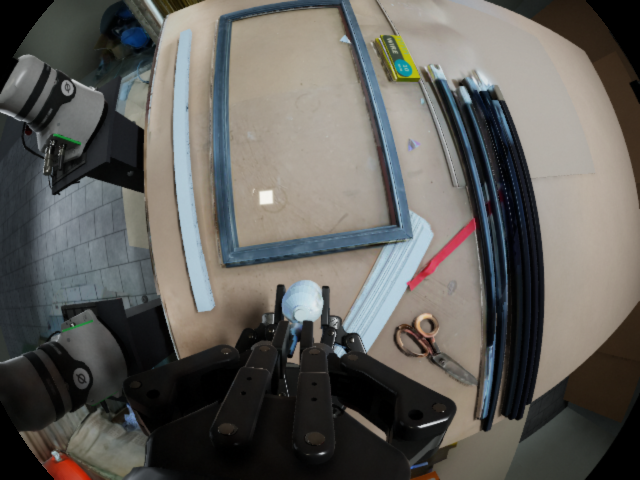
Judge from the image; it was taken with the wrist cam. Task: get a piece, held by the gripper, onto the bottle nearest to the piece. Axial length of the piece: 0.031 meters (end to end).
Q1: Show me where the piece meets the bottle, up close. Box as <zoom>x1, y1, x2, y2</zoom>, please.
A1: <zoom>240, 290, 340, 390</zoom>
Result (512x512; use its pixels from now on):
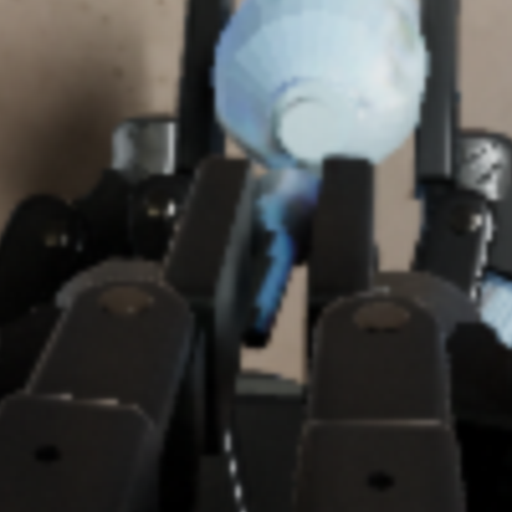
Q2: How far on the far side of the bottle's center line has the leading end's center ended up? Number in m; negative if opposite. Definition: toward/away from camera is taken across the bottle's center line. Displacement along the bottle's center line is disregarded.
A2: +0.0039
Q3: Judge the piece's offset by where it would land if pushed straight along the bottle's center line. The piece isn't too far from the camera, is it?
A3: Yes, it is.
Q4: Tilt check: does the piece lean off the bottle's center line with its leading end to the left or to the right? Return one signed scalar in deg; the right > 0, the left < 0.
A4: +1
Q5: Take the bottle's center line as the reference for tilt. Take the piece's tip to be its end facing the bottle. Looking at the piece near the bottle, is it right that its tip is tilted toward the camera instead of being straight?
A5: Yes
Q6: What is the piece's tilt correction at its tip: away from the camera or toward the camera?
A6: The tip needs 7° away from the camera.
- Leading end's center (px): (288, 212)
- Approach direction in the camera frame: [-0.02, 0.02, 1.00]
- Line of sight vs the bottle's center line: 17 degrees
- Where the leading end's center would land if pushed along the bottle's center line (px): (301, 154)
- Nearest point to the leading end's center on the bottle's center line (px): (296, 185)
